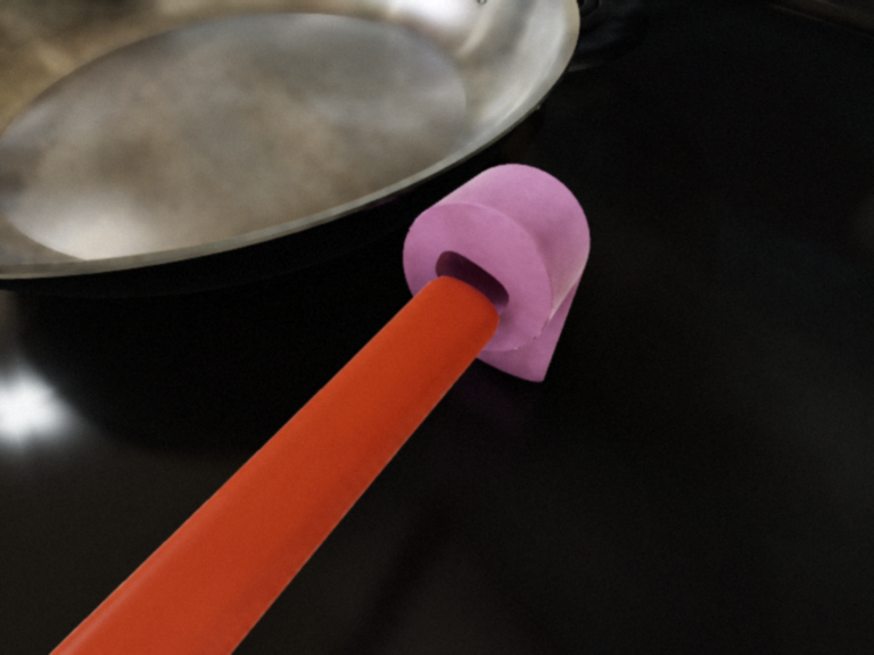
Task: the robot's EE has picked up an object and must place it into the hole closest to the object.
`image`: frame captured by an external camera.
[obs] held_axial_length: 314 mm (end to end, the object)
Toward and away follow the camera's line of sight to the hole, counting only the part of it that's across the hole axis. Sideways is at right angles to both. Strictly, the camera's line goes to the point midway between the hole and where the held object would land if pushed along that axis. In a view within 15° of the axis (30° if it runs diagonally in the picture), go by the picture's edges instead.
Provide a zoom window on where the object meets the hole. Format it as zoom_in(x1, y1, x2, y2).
zoom_in(320, 240, 600, 520)
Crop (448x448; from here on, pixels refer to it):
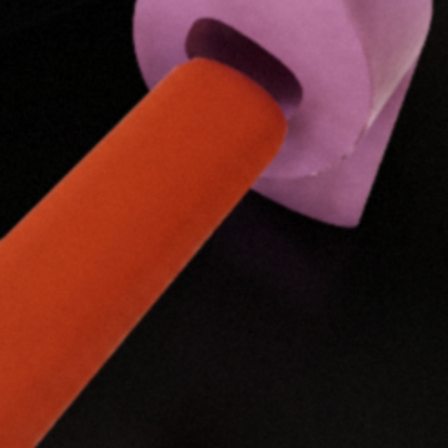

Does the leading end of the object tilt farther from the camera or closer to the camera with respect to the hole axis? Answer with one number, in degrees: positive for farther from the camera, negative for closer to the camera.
-3
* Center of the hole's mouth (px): [241, 70]
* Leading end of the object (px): [246, 89]
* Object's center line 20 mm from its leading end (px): [158, 185]
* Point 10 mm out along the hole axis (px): [203, 109]
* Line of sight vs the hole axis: 41 degrees
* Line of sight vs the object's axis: 46 degrees
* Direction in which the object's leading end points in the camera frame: [0.54, -0.57, 0.62]
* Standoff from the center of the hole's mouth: 2.8 mm
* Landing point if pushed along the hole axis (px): [256, 79]
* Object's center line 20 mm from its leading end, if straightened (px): [160, 179]
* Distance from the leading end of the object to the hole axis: 2.2 mm
